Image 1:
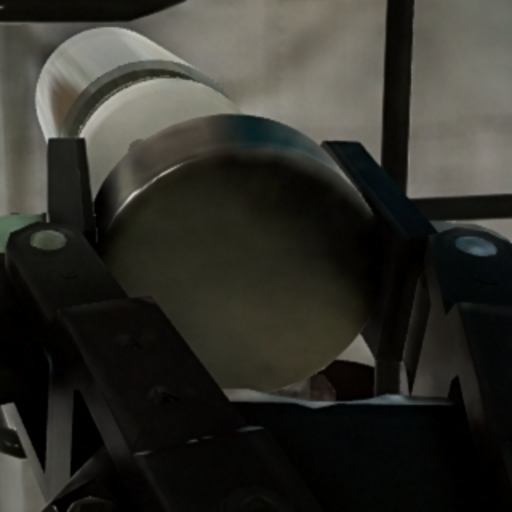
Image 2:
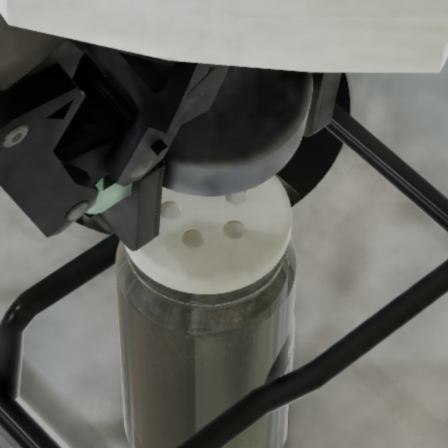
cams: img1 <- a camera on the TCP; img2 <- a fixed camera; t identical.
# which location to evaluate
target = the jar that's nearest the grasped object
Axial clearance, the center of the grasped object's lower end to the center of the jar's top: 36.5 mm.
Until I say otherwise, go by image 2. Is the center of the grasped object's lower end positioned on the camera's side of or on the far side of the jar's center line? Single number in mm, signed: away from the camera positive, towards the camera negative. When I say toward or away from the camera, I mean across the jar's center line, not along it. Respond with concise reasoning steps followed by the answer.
Image 2: leading end at (205, 109), jar at (205, 211)
Image 1: leading end at (218, 235), jar at (170, 177)
Let g be the gap along the axis, d the offset away from image 2's camera, and s the offset to the right in image 2
s ≈ 0.2 mm
In image 2 it looks 22.1 mm out along the axis: 0.6 g + 0.8 d = 22.1
In image 1 it looks 0.4 mm across the axis (right is positive): 0.97 d + 0.23 s = 0.4
Solving: g = 36.3 mm, d = 0.4 mm
=> +0.4
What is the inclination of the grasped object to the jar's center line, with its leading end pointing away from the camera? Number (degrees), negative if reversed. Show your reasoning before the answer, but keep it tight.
Leading end at (205, 109)
10 mm back along its center line: (209, 85)
If it were straight, that would be at (205, 79)
The difference has a component of 5.9 px towards the camera
At about 3.61 px/mm, that's 5.9 / 3.61 = 1.6 mm
Its tail end leans asin(1.6 / 10) = 9° that way, so its leading end points away from the camera
=> +9
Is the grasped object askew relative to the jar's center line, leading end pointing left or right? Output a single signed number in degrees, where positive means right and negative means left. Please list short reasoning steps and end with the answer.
Leading end at (205, 109)
10 mm back along its center line: (209, 85)
If it were straight, that would be at (205, 79)
The difference has a component of 3.5 px right
At about 4.7 px/mm, that's 3.5 / 4.7 = 0.7 mm
Its tail end leans asin(0.7 / 10) = 4° that way, so its leading end points left
=> -4
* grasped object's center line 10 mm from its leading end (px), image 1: (232, 267)
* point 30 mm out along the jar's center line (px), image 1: (206, 224)
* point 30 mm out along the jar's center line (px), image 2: (205, 129)
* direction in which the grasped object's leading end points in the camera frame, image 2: [-0.04, 0.45, 0.89]
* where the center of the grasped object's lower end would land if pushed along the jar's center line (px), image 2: (206, 209)
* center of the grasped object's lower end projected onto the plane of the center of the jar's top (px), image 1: (172, 176)
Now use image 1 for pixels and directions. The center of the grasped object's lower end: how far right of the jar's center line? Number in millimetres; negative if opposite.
+0.4
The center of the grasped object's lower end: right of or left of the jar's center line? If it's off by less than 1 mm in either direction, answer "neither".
neither
